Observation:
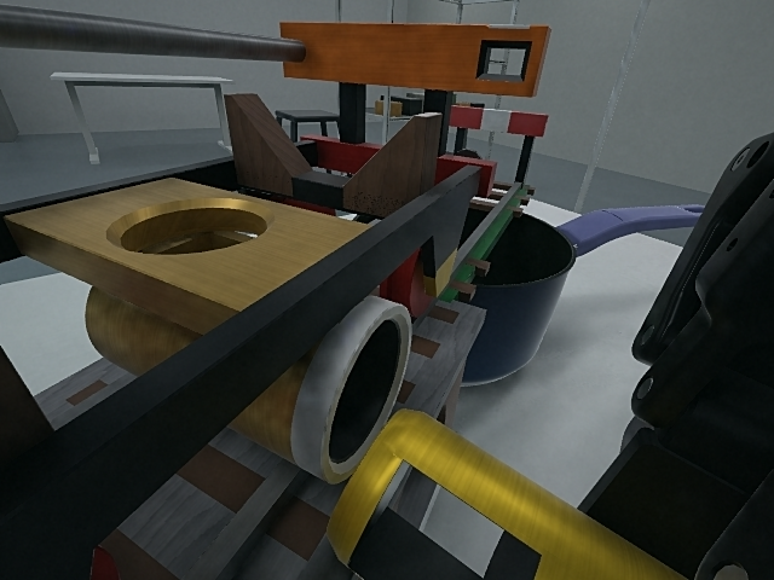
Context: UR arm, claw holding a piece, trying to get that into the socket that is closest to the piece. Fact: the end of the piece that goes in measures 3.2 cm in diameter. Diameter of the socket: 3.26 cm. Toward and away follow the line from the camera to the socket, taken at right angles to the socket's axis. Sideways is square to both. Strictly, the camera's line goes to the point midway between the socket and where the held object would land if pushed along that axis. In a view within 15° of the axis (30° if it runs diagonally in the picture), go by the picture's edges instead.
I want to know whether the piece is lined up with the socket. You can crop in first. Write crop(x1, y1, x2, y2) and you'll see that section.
crop(190, 160, 610, 580)
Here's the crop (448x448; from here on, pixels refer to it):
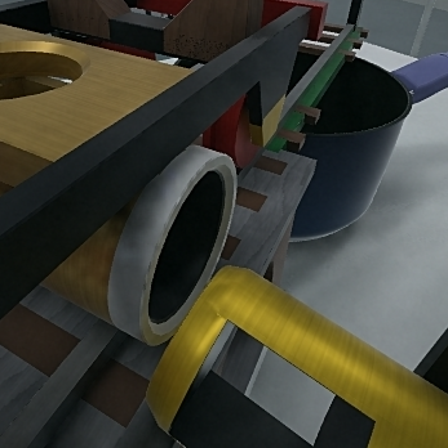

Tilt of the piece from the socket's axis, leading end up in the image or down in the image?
Up

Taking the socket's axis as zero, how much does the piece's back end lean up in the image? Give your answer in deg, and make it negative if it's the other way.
-8

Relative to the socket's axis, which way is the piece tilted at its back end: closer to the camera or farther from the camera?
Farther

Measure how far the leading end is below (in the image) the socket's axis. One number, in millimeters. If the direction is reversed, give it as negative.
15

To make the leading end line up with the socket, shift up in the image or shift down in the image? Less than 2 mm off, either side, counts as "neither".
Up

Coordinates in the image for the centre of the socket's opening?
(196, 245)

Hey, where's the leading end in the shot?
(190, 328)

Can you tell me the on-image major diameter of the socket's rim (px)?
174

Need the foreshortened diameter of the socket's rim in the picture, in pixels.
51

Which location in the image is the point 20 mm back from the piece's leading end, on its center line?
(279, 393)

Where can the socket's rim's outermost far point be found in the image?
(213, 260)

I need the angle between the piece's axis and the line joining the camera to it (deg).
83

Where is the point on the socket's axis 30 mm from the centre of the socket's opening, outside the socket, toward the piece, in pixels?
(339, 308)

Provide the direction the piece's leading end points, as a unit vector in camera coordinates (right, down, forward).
[-0.84, -0.45, 0.31]

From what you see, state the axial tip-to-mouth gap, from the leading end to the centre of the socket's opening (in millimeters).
5

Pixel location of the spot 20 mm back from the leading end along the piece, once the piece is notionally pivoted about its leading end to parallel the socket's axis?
(286, 378)

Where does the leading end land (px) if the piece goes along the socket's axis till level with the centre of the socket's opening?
(168, 317)

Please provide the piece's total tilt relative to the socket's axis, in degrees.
10
